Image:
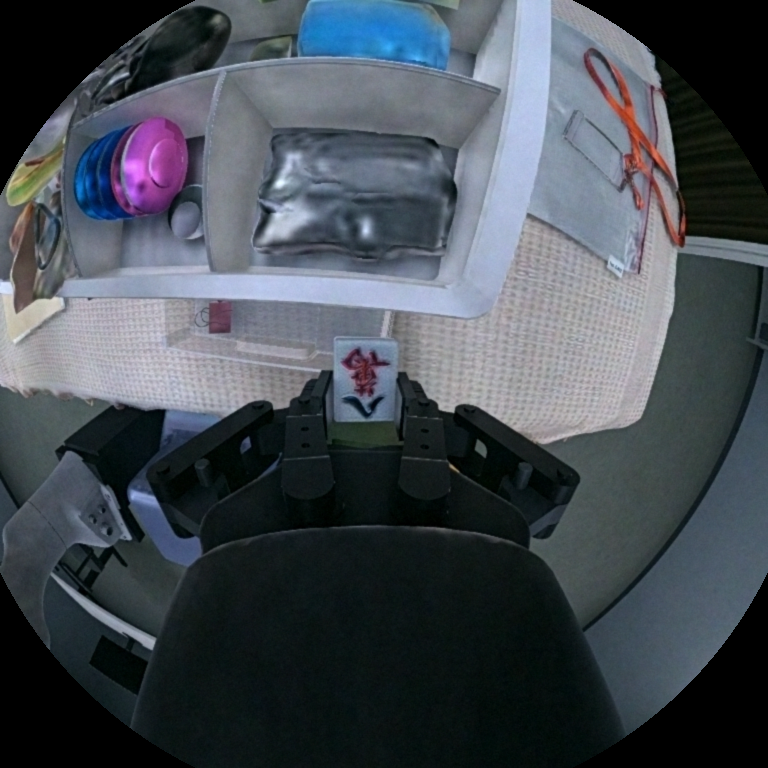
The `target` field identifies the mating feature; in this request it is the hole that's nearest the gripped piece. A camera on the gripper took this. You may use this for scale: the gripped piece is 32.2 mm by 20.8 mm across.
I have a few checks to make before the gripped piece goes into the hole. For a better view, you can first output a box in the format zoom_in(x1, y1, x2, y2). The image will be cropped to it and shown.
zoom_in(290, 300, 490, 500)
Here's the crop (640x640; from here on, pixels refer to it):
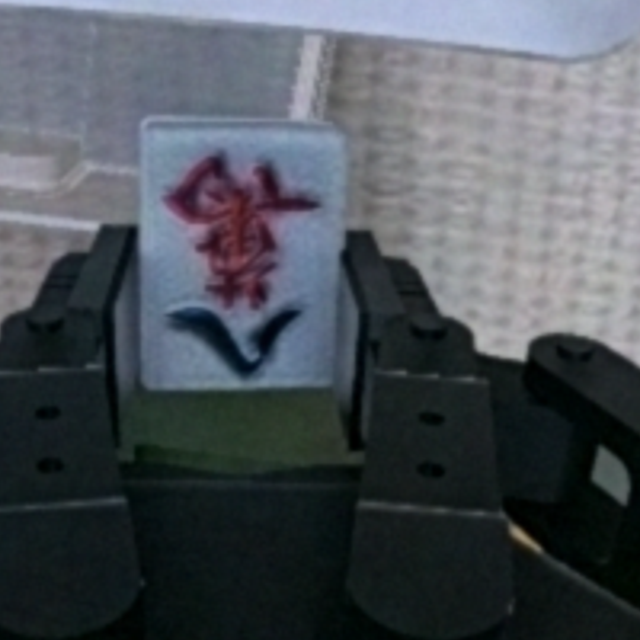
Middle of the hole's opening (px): (216, 486)
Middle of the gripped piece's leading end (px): (234, 372)
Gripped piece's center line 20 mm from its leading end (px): (236, 256)
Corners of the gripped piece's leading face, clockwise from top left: (139, 356), (315, 354), (340, 389), (141, 392)
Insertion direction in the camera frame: [-0.17, 0.91, 0.37]
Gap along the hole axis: 24 mm
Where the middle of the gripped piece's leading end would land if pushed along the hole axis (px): (217, 486)

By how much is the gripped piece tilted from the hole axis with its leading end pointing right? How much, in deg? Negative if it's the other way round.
8

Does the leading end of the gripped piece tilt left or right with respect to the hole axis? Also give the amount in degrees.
8° right

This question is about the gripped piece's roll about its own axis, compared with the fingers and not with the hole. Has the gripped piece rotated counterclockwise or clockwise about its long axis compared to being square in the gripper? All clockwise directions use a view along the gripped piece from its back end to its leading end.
Counterclockwise

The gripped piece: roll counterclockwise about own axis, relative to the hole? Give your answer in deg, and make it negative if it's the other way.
8

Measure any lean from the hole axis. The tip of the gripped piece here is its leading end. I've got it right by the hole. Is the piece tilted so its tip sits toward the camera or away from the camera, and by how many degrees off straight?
Tip toward the camera, 11°

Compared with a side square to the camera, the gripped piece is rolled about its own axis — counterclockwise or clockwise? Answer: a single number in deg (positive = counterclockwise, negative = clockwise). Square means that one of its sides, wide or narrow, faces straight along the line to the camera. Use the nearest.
7
